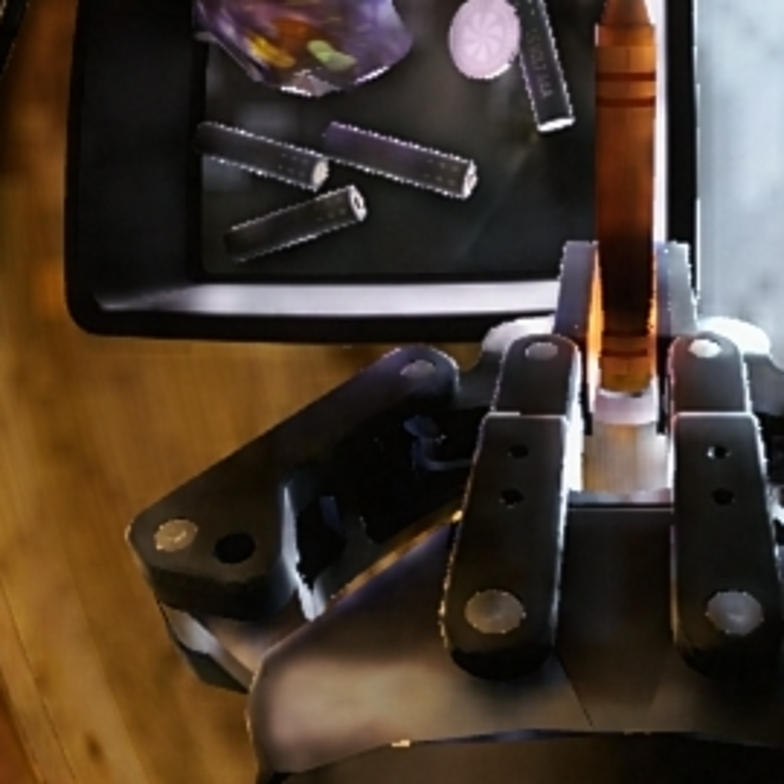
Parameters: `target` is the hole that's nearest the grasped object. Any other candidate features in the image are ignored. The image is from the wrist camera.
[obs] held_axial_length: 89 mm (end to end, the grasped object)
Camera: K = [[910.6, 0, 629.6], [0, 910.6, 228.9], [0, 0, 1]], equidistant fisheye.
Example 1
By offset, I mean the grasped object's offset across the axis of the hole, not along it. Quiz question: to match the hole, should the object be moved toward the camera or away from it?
Away from it
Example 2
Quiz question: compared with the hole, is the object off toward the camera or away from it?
Toward it
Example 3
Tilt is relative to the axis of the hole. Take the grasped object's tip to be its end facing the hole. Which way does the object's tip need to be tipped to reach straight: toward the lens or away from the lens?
Away from the lens, by 5.7°.
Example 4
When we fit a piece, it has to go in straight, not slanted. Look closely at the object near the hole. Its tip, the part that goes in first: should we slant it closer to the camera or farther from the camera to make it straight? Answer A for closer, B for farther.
B
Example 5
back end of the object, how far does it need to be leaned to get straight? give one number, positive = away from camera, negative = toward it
-5.7°
